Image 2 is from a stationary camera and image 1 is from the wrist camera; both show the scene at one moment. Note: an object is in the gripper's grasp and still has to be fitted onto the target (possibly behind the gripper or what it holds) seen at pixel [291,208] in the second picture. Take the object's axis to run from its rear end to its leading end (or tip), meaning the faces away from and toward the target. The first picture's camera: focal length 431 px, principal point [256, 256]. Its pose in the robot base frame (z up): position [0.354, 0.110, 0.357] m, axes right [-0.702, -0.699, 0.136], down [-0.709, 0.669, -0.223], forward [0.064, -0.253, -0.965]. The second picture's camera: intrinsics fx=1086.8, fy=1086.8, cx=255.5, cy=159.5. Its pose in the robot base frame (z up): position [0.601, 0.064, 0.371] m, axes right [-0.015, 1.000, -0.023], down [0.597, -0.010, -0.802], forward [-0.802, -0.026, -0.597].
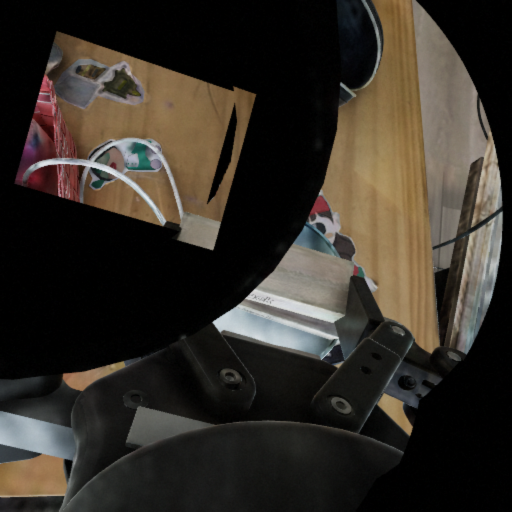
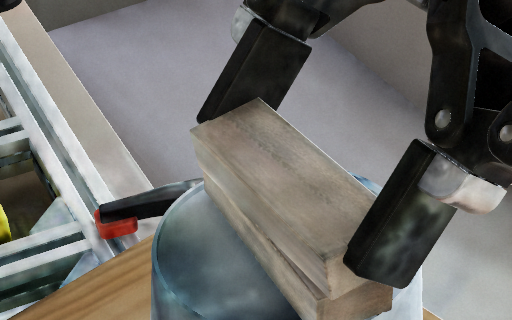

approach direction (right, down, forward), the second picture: [0.02, 0.80, 0.60]

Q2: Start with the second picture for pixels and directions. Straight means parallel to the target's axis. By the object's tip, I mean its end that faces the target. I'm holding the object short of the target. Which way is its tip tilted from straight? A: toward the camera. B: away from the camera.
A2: B

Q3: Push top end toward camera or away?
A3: away
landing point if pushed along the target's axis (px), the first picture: [256, 276]
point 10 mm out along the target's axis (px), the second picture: [291, 182]
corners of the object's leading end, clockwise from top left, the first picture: [181, 225], [341, 272], [333, 323], [165, 276]
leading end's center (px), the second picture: [295, 209]
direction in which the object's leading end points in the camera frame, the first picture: [-0.22, 0.34, 0.91]
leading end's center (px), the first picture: [257, 274]

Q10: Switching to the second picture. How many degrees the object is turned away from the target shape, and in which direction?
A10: 4° counterclockwise

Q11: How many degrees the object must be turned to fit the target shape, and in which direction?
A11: 4° clockwise

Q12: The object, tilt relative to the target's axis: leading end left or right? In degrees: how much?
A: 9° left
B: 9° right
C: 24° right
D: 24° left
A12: B

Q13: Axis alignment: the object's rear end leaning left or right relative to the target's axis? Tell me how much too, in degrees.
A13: left, 9°
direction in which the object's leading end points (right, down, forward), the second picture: [0.18, 0.78, 0.61]
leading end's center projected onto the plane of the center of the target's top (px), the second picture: [295, 224]

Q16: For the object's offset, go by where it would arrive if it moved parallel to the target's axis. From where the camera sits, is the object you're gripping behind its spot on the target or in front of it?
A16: In front

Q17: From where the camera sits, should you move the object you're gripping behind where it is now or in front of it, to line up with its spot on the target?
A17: Behind
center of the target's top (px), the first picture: [268, 286]
